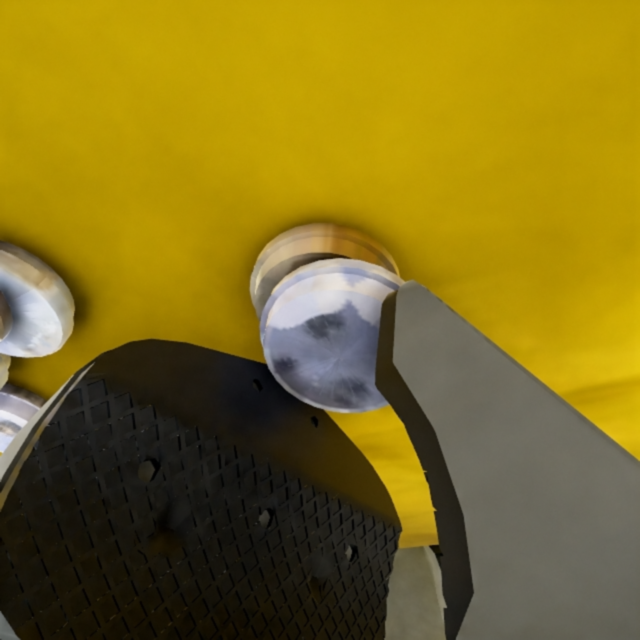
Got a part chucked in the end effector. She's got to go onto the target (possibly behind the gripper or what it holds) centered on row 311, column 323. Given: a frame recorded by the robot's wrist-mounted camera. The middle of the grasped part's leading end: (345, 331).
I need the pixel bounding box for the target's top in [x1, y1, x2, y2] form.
[254, 252, 394, 358]
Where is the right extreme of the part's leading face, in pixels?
(429, 342)
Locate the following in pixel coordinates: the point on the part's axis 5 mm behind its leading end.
(341, 351)
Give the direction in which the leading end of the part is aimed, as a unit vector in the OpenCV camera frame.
[0.16, -0.57, 0.80]
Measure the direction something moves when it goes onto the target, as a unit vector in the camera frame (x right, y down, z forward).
[0.08, -0.68, 0.73]
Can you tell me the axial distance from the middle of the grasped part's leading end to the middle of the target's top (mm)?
4.6
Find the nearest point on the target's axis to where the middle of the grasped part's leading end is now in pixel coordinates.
(321, 330)
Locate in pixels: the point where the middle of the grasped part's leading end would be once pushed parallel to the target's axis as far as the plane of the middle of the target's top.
(346, 311)
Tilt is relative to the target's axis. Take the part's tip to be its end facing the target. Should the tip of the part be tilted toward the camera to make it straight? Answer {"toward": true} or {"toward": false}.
{"toward": true}
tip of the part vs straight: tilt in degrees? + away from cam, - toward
+7°
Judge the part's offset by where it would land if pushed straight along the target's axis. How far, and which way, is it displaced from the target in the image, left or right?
3.8 mm right
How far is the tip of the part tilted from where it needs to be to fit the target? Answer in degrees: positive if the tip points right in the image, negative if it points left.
+5°
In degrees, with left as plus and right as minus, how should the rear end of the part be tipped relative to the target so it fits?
-5°
